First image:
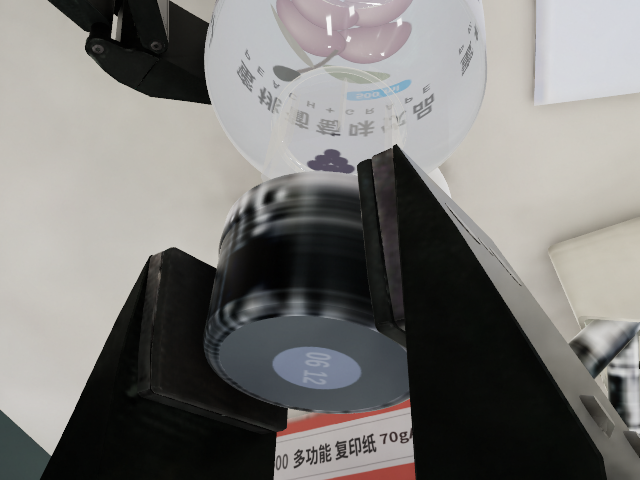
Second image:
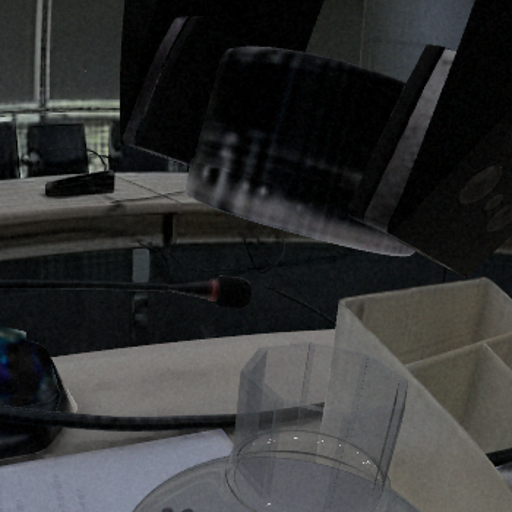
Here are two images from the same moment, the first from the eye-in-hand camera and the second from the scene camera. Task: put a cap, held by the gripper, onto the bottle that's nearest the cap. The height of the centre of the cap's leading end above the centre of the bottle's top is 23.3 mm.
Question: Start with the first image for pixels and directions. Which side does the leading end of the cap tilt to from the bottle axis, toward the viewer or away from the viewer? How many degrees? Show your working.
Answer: If it were straight, the cap would be seen about 43° from end-on
It's seen about 52° from end-on
Its tail end leans 52 - 43 = 9° away from the viewer, so its leading end points toward the viewer
Final answer: Toward, 9 degrees
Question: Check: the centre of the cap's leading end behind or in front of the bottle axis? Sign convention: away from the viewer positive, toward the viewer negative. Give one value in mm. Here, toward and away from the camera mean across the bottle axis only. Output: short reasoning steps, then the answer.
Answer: The first image: leading end at [329, 246], bottle at [332, 185]
The second image: leading end at [301, 217], bottle at [327, 375]
Let g be the gap along the axis, d the offset away from the first image's camera, and s the offset to the right in the first image
s ≈ 0.4 mm
In the first image it looks 8.9 mm out along the axis: 0.62 g + 0.79 d = 8.9
In the second image it looks 20.7 mm out along the axis: 0.92 g + 0.13 d + 0.38 s = 20.7
Solving: g = 23.3 mm, d = -7.0 mm
Final answer: -7.0
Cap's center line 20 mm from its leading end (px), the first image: [315, 367]
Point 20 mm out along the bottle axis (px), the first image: [325, 262]
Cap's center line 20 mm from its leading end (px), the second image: [338, 77]
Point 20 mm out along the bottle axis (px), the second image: [347, 245]
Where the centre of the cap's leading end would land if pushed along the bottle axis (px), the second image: [282, 372]
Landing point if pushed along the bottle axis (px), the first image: [338, 155]
